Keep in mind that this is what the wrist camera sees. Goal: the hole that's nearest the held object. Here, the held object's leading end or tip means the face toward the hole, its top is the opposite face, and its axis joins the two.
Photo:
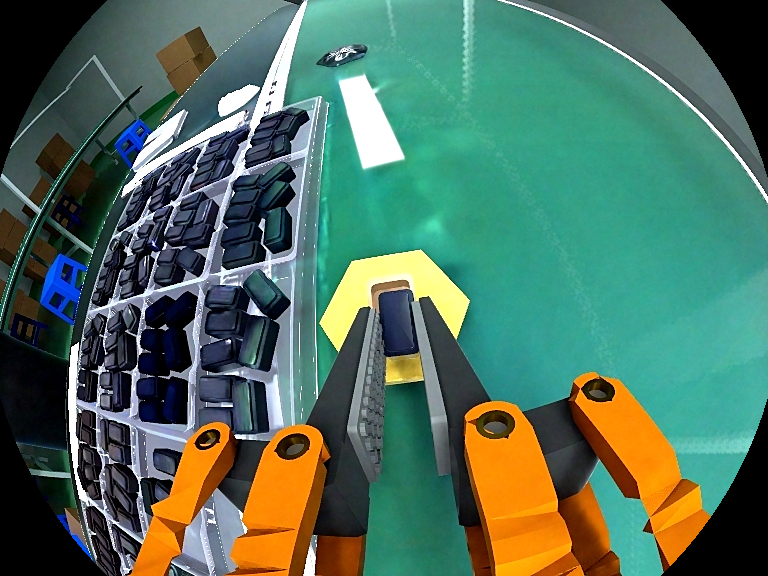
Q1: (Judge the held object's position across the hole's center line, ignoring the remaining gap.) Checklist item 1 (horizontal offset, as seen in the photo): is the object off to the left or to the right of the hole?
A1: Right
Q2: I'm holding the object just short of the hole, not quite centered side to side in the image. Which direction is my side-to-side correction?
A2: Leftward.
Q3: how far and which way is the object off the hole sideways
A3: 1.0 mm right
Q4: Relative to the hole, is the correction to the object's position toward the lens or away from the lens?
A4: Away from the lens
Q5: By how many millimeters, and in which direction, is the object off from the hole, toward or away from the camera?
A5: 8.9 mm toward the camera
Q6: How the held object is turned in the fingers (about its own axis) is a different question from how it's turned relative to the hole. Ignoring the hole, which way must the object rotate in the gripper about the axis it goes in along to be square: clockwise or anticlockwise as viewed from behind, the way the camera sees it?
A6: anticlockwise
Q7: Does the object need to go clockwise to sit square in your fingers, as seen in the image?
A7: No
